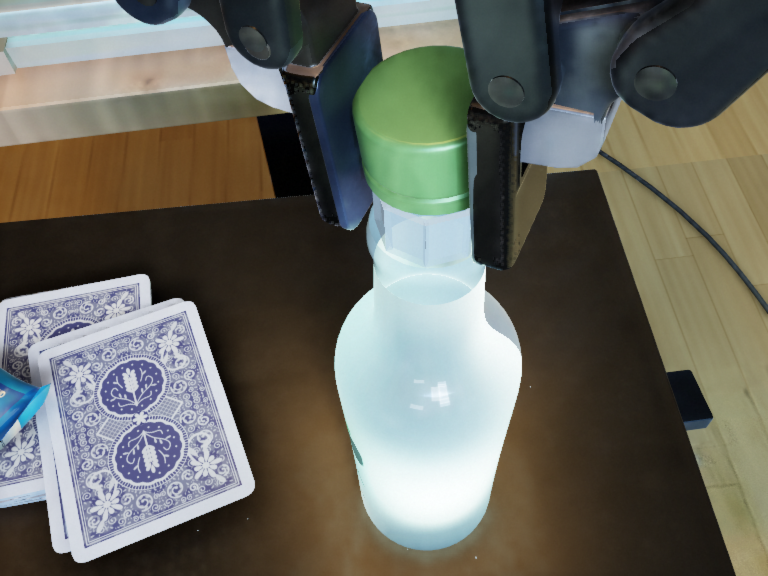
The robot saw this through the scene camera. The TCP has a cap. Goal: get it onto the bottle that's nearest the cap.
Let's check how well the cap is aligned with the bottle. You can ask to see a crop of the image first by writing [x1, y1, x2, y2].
[290, 40, 560, 310]
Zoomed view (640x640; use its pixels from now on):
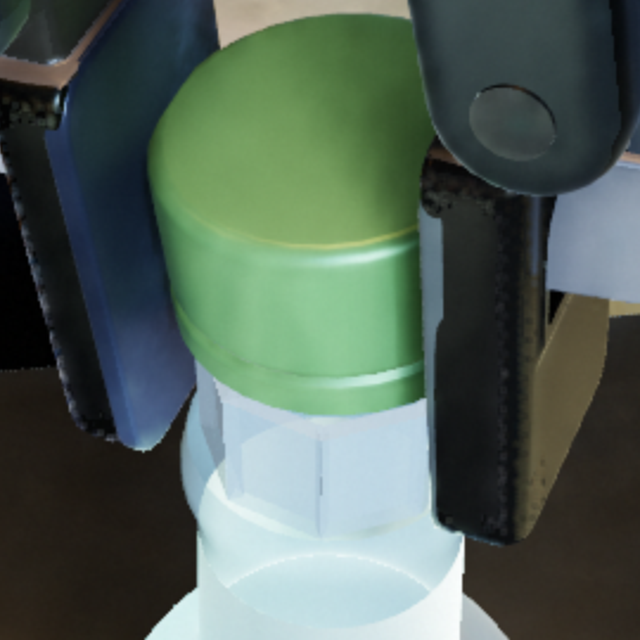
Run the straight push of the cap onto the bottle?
Not yet. Tilt the cap's rear end 5 deg right, pivoting on its bottom. Shift the cap 1 mm left and 3 mm to the near side. Then slide it straight on.
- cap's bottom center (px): (347, 285)
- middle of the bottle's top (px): (334, 331)
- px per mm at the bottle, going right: 12.7
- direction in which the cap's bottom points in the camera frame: [0.12, 0.58, 0.80]
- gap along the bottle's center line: 2 mm
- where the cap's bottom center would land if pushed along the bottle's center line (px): (346, 302)
